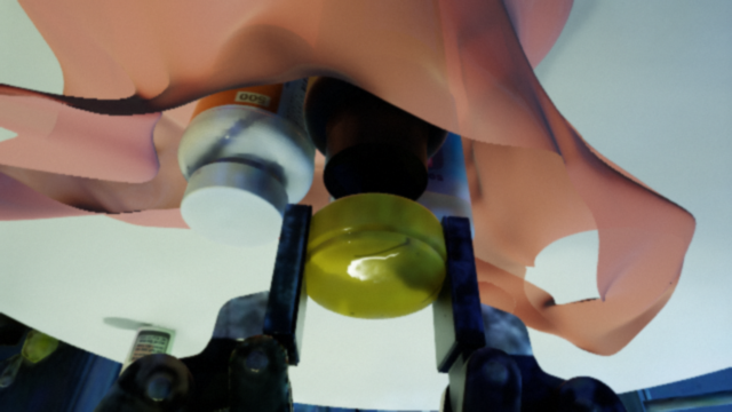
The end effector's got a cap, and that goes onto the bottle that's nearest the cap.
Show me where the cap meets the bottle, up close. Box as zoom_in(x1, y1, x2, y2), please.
zoom_in(250, 110, 480, 340)
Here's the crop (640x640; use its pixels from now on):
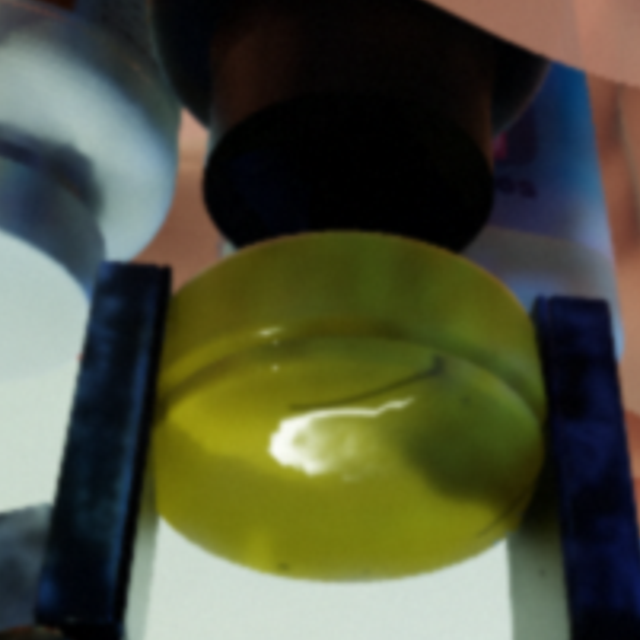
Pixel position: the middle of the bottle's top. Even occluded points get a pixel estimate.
(347, 197)
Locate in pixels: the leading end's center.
(343, 365)
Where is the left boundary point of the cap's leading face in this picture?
(151, 362)
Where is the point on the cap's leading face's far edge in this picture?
(340, 473)
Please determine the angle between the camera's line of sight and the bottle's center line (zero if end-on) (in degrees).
49°
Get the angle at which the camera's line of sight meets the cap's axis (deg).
52°
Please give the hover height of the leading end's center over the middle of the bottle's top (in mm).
17.3 mm
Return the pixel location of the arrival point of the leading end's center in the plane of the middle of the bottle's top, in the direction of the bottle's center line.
(347, 237)
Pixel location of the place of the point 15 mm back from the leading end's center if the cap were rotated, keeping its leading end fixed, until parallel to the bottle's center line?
(339, 496)
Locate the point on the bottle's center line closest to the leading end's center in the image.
(343, 327)
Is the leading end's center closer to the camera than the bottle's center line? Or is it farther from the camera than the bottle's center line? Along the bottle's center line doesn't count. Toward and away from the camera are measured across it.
Farther
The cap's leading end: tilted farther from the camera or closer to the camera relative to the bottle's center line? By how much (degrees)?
Farther, 5°
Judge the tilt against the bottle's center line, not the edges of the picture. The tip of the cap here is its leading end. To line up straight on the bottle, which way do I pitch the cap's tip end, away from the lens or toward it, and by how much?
Toward the lens, 5°
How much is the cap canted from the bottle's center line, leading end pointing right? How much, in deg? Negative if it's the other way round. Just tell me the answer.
-1
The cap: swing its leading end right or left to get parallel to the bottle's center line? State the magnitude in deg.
Right, 1°
